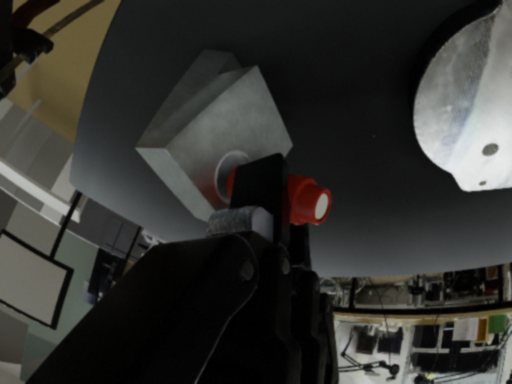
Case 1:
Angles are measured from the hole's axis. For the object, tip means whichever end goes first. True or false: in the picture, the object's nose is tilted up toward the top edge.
True
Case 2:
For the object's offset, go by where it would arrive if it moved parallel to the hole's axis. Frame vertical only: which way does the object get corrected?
Toward the top
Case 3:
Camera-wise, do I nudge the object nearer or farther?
nearer
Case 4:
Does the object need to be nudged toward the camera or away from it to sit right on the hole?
Toward it
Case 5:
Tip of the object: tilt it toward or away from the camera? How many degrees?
Toward, 2°
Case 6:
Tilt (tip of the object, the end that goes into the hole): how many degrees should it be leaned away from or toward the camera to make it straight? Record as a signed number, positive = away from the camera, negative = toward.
-2°
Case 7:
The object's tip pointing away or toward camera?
away
